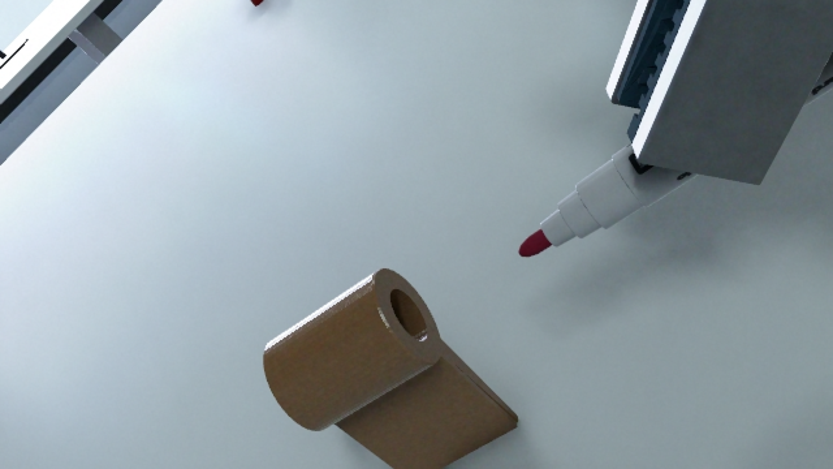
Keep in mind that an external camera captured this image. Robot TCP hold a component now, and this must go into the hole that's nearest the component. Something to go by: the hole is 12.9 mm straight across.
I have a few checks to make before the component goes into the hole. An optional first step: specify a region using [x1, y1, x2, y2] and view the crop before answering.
[280, 29, 720, 469]
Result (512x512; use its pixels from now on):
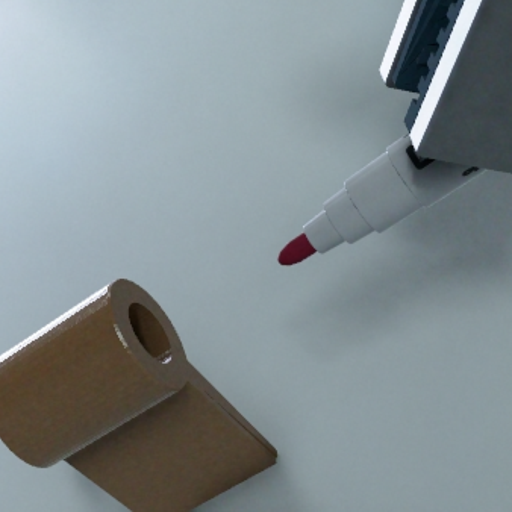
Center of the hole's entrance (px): (150, 332)
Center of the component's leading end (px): (279, 262)
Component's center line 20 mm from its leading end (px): (373, 200)
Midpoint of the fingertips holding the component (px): (465, 118)
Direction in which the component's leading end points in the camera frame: [-0.76, 0.54, 0.35]
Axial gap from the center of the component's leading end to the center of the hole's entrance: 28.0 mm
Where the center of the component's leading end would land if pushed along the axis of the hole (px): (156, 339)
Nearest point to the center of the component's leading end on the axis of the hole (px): (273, 255)
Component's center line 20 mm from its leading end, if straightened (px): (375, 202)

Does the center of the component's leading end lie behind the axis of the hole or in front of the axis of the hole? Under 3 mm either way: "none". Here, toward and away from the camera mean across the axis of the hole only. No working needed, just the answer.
none
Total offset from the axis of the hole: 1.8 mm
